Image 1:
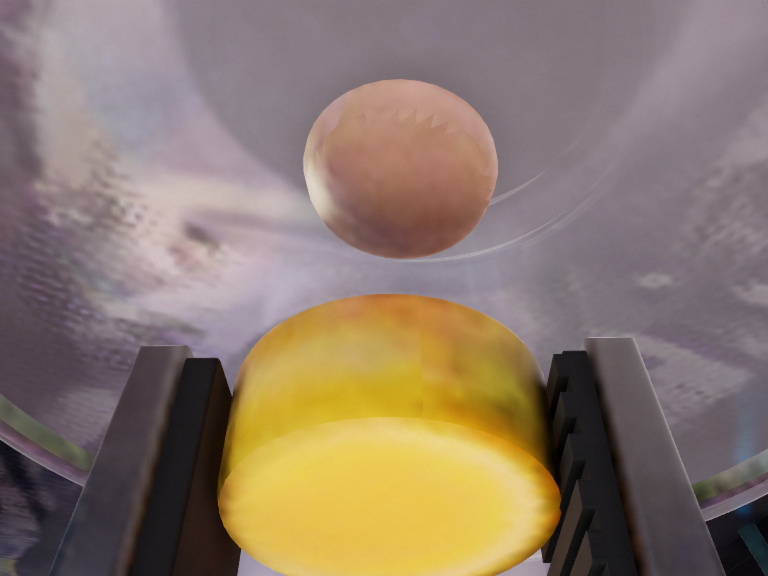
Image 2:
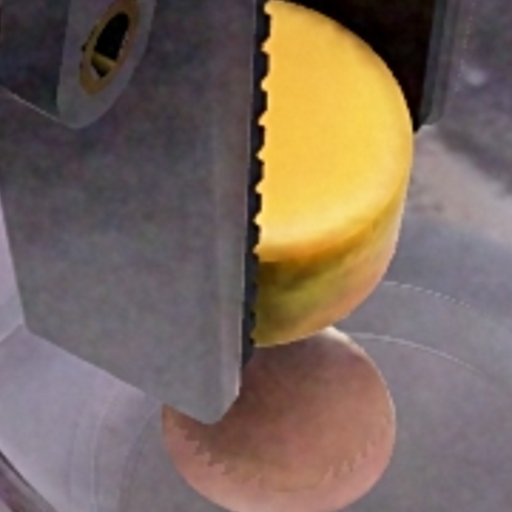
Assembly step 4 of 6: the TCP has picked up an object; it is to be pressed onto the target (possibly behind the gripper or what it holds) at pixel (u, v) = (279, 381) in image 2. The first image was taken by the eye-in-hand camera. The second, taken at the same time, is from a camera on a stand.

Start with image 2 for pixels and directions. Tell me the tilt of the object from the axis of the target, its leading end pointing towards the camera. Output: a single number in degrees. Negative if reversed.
-4

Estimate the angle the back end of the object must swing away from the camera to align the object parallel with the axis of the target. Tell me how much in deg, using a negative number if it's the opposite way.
4

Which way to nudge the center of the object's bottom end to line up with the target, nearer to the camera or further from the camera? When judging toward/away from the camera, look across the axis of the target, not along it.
Nearer

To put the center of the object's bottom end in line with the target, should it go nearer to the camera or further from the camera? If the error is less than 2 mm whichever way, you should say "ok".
Nearer

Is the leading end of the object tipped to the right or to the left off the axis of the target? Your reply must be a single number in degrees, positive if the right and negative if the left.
-5

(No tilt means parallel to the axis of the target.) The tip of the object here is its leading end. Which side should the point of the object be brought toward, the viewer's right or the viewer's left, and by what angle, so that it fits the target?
The viewer's right, 5°

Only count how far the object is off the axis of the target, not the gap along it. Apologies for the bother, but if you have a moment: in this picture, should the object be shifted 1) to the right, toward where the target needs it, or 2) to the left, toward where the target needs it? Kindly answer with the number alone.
1

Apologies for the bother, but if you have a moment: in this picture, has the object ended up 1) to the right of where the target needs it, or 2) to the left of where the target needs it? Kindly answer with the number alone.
2
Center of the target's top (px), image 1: [400, 210]
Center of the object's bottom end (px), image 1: [389, 398]
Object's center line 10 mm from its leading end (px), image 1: [386, 481]
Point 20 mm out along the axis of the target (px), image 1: [395, 344]
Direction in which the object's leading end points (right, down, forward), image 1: [0.03, -0.68, 0.74]
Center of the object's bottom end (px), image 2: [237, 212]
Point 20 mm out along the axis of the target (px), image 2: [283, 259]
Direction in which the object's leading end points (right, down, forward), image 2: [-0.08, 0.54, 0.84]
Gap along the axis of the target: 22.7 mm
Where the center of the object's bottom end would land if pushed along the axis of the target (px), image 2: [236, 353]
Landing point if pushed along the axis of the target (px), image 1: [396, 244]
